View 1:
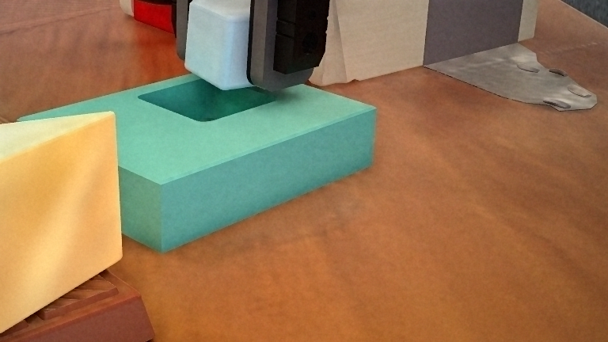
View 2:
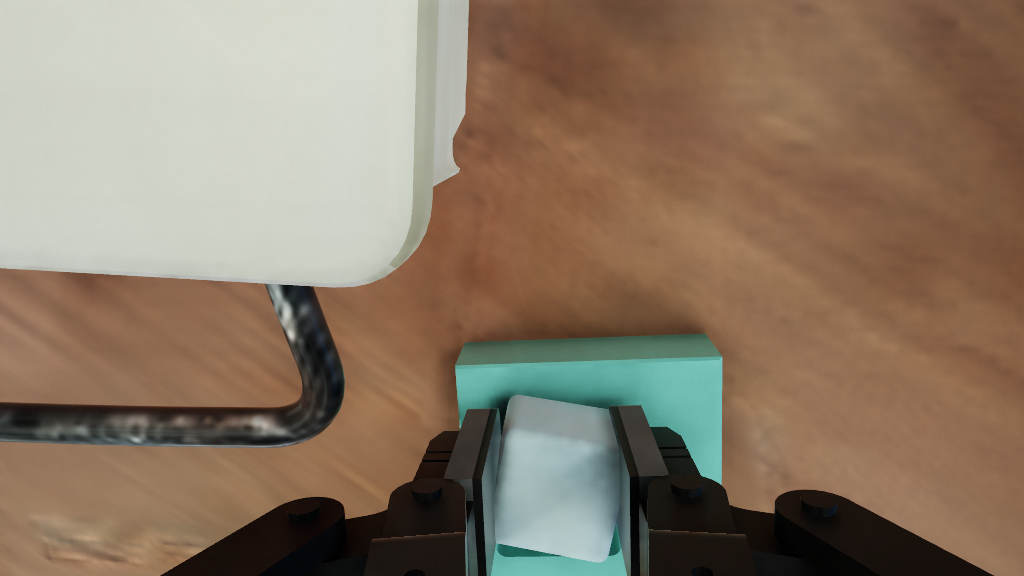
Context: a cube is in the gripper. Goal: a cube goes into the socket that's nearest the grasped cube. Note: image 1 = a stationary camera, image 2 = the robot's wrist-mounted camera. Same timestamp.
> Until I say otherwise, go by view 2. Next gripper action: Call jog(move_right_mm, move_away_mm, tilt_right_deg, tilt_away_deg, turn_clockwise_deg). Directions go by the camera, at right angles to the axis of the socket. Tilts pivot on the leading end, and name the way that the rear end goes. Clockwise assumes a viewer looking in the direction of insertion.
jog(0.5, 13.2, 0, 1, -14)

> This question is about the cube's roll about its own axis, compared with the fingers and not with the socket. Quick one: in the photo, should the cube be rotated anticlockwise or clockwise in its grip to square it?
It should be rotated anticlockwise in its grip.

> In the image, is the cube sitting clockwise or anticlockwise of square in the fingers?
clockwise
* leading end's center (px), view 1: (239, 75)
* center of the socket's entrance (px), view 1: (207, 98)
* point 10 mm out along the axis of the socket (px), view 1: (207, 65)
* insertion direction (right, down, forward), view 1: [-0.05, 0.92, 0.39]
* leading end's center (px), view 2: (554, 452)
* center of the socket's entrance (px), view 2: (556, 496)
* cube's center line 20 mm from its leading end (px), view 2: (554, 495)
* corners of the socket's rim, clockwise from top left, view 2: (488, 435), (619, 432), (623, 555), (496, 557)
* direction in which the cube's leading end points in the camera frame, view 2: [0.05, -0.20, 0.98]
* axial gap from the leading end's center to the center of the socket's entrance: 4.4 mm
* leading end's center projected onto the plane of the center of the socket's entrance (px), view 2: (554, 444)
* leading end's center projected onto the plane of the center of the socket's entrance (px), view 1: (239, 89)
